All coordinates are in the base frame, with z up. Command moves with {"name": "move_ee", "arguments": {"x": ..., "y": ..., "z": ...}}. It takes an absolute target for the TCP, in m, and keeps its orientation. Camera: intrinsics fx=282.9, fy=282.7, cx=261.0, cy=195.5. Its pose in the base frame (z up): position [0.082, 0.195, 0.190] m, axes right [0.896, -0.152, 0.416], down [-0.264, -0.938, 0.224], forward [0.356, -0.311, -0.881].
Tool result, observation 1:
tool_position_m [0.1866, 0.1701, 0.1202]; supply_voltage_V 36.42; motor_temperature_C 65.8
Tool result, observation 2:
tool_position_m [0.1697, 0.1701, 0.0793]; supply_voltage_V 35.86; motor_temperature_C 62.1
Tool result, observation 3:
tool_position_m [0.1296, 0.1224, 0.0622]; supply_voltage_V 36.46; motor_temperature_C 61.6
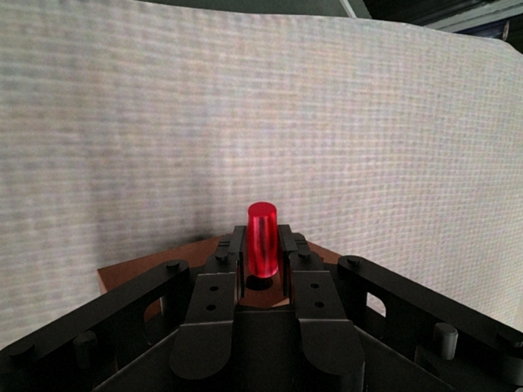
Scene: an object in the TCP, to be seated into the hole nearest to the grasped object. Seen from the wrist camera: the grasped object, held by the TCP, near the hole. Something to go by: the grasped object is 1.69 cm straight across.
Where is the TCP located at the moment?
[0.1296, 0.1224, 0.0622]
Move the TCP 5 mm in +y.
{"name": "move_ee", "arguments": {"x": 0.1296, "y": 0.1274, "z": 0.0622}}
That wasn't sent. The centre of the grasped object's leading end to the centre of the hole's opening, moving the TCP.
{"name": "move_ee", "arguments": {"x": 0.1245, "y": 0.1145, "z": 0.0629}}
